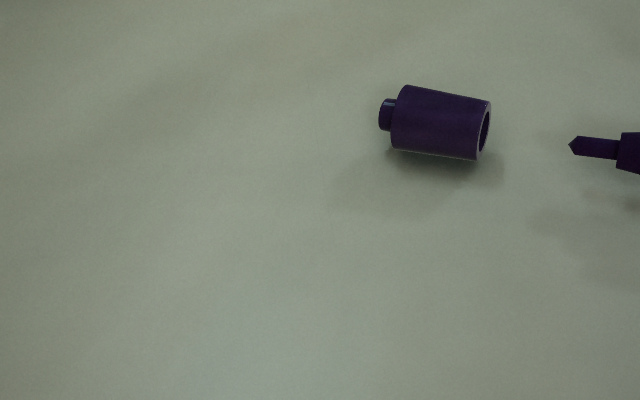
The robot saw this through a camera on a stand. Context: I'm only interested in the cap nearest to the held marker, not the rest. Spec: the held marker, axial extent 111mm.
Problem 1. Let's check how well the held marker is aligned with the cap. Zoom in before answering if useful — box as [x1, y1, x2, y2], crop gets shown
[420, 20, 640, 240]
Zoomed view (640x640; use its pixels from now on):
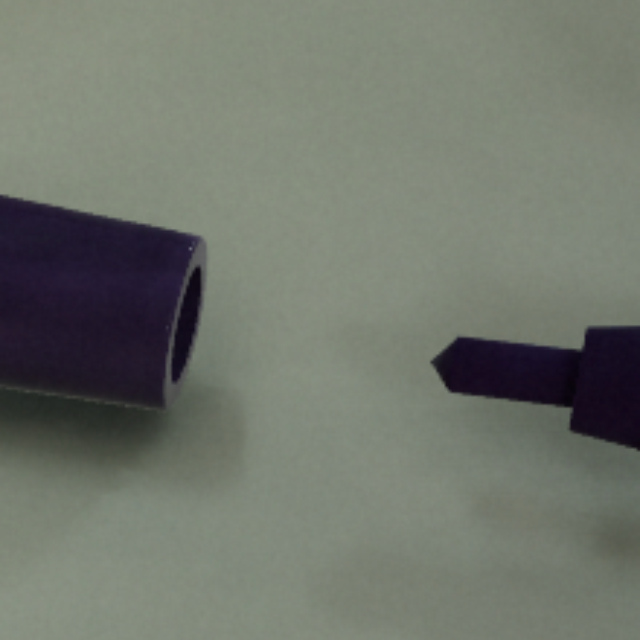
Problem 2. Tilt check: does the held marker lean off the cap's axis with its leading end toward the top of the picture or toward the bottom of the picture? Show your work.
Leading end at [430, 361]
10 mm back along its center line: [552, 376]
If it were straight, that would be at [551, 382]
The difference has a component of 6.6 px toward the top of the picture
At about 11.74 px/mm, that's 6.6 / 11.74 = 0.6 mm
Its rear end leans asin(0.6 / 10) = 3° that way, so its leading end points toward the bottom of the picture
Answer: down
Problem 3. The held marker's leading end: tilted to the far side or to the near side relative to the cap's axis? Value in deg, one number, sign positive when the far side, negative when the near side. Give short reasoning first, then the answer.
If it were straight, the held marker would be seen about 88° from end-on
It's seen about 86° from end-on
Its rear end leans 88 - 86 = 2° to the near side, so its leading end points to the far side
Answer: 2
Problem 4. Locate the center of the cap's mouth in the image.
[186, 325]
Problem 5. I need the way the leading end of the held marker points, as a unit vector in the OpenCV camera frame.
[-0.90, -0.16, 0.40]
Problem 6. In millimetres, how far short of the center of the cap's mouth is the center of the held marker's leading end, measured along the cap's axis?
21.9 mm
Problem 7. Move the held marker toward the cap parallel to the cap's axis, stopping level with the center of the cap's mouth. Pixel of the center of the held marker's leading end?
[182, 318]
